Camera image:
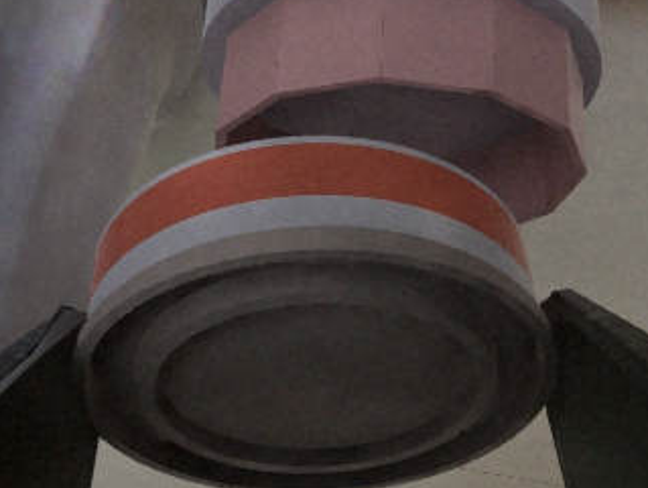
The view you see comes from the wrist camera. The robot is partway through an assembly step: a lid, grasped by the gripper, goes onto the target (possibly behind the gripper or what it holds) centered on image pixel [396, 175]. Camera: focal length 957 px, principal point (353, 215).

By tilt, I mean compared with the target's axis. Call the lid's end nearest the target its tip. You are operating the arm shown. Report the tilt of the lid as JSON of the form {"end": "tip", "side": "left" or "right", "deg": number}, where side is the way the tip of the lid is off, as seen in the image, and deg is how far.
{"end": "tip", "side": "left", "deg": 6}

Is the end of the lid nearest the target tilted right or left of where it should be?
left

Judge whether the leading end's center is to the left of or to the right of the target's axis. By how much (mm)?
12.4 mm left

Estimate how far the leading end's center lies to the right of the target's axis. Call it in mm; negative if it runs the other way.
-12.4

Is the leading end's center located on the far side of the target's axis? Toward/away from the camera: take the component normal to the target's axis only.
yes

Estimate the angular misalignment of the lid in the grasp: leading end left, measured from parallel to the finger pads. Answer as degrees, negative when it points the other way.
0

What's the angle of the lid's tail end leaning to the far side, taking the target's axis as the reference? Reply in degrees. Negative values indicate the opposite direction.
-17

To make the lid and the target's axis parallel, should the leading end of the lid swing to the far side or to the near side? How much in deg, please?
17° to the near side
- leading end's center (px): (314, 284)
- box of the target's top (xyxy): [212, 79, 584, 242]
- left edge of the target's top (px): (211, 165)
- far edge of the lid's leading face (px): (320, 391)
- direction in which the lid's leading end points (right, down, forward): [-0.06, -0.77, 0.64]
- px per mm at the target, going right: 6.1
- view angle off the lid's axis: 54°
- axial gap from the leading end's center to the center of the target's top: 18.8 mm
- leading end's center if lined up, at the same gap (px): (392, 283)
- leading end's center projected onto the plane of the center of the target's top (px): (321, 178)
